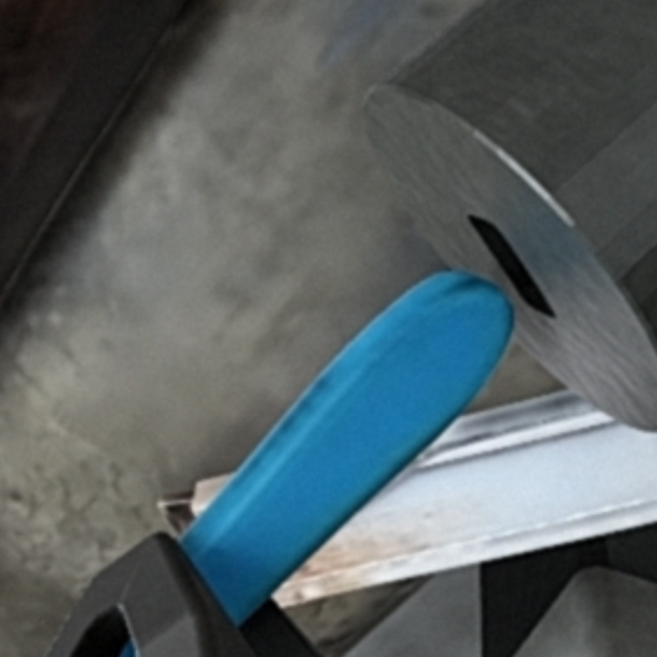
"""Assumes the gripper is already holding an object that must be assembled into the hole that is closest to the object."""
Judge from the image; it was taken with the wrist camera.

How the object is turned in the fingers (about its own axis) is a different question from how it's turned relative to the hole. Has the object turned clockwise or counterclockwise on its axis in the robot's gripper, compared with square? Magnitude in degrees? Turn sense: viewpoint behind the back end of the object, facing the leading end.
Counterclockwise, 2°
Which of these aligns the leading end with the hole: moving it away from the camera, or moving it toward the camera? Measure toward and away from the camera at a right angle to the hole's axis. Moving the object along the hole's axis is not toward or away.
Toward
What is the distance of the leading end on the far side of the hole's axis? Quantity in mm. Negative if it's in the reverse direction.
+4
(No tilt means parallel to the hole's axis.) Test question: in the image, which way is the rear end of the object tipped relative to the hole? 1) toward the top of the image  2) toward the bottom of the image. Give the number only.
2
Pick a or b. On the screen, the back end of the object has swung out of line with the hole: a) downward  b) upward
a
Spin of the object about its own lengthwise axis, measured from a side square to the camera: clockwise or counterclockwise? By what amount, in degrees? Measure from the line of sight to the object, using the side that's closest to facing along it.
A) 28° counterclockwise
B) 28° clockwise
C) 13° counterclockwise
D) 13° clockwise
B
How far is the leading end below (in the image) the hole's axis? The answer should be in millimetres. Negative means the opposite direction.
0
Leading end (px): (493, 286)
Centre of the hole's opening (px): (512, 266)
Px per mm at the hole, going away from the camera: 1.8
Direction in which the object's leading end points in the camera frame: [0.69, -0.73, 0.02]
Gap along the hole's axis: 3 mm
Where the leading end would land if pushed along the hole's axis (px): (508, 272)
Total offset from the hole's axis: 4 mm
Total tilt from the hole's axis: 5°
